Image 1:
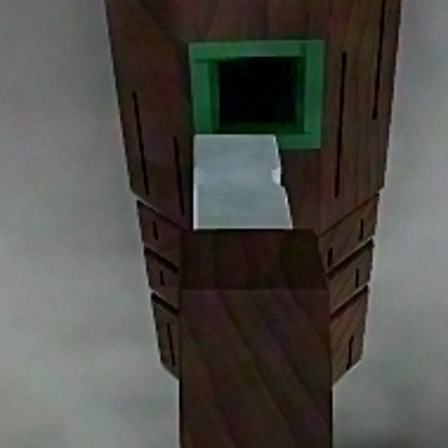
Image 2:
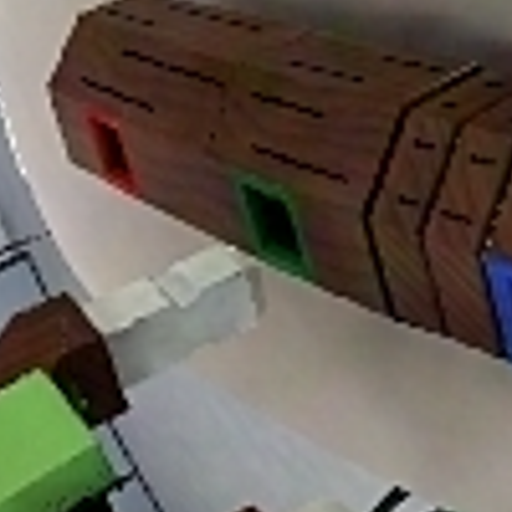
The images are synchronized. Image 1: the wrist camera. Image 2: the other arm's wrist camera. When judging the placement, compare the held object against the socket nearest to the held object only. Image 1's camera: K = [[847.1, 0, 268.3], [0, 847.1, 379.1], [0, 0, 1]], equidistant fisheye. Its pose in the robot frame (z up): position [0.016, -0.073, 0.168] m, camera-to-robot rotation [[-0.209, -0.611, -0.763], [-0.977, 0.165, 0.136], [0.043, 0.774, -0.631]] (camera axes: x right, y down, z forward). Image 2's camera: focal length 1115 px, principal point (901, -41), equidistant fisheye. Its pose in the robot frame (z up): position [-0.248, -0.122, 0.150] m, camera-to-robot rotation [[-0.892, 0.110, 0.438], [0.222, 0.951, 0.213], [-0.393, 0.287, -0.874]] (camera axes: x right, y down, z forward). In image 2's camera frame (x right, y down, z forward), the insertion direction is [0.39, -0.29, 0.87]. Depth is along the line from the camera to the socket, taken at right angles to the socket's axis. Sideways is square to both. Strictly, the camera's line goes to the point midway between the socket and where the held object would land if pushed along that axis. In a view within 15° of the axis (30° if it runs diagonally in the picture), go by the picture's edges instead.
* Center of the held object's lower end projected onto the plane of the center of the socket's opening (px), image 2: (293, 252)
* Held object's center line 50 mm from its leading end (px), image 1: (253, 378)
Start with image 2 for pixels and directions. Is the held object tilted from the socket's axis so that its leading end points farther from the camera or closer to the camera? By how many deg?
Closer, 6 degrees
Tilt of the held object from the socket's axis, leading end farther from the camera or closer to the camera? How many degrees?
Closer, 6 degrees
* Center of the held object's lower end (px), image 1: (232, 159)
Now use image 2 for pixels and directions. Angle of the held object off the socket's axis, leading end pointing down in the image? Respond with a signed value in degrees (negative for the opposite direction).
6
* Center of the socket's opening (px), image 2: (273, 227)
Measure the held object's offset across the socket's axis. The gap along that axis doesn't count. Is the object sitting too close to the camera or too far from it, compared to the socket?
Too close
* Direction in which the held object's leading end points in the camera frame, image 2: [0.52, -0.24, 0.82]
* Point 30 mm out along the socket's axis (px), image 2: (152, 299)
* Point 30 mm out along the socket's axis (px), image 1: (264, 215)
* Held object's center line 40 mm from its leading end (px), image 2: (69, 363)
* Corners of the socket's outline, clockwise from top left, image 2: (243, 186), (284, 203), (304, 268), (262, 249)
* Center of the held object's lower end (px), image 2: (252, 277)
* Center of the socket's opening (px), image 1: (257, 97)
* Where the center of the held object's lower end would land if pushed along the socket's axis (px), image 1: (231, 122)
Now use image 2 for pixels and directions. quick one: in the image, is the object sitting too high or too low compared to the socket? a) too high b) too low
b
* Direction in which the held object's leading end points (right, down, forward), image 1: [-0.08, -0.68, 0.73]
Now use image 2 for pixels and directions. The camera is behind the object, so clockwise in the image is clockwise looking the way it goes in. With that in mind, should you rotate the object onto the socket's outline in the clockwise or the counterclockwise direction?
Rotate it in the counterclockwise direction.
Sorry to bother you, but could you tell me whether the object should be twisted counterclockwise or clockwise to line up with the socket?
Counterclockwise
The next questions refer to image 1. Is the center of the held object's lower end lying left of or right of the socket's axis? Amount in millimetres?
Left, 4.3 mm
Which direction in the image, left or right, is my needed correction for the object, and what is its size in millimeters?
Right, 4.3 mm
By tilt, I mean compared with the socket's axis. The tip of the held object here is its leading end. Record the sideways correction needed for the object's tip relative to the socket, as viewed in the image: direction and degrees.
Right, 2°
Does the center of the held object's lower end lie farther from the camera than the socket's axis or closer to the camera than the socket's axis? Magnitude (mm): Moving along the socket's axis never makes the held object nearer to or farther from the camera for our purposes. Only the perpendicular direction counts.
Farther, 4.7 mm
